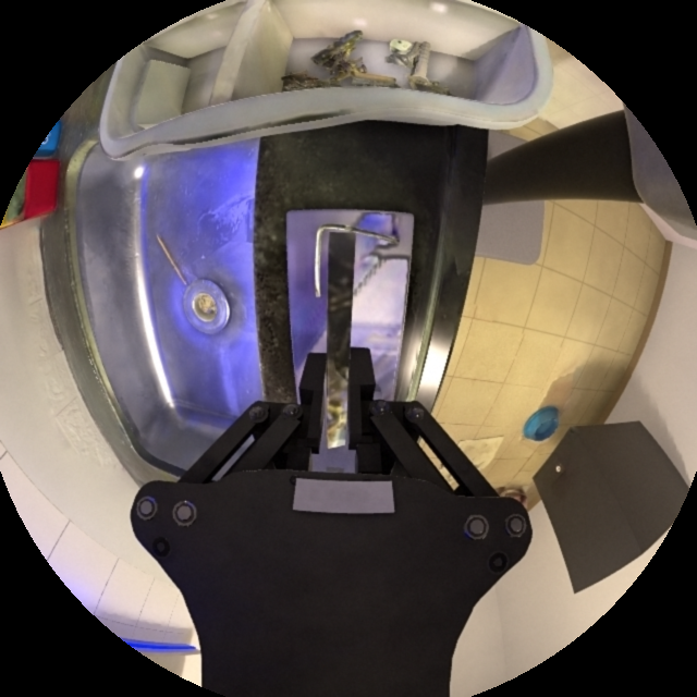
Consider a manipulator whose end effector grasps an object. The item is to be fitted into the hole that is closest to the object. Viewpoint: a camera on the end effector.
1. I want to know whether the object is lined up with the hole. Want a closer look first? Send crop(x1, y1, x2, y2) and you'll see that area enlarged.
crop(310, 390, 420, 500)
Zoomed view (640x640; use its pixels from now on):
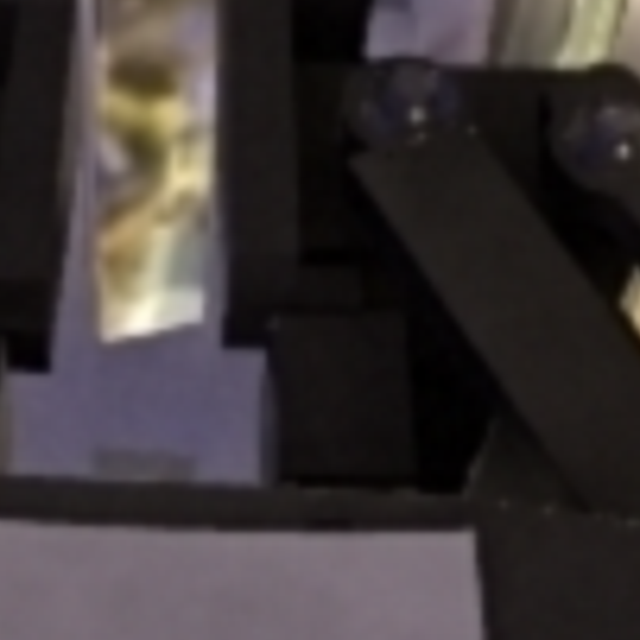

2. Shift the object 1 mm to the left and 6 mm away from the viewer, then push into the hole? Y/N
No. Tilt the object's rear end 2.3° to the left, pivoting on its leading end. Roll it 25.2° clockwise, as seen from its rear end. Then make that move, and slide it straight in.

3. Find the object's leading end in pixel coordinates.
[150, 327]

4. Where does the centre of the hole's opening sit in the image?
[143, 464]

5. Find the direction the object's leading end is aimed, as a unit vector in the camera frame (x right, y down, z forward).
[-0.04, 0.89, 0.46]

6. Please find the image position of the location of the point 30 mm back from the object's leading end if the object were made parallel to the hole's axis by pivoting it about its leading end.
[139, 45]

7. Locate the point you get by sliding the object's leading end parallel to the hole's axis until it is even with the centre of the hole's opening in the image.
[159, 513]

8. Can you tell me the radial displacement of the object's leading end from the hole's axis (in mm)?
6 mm
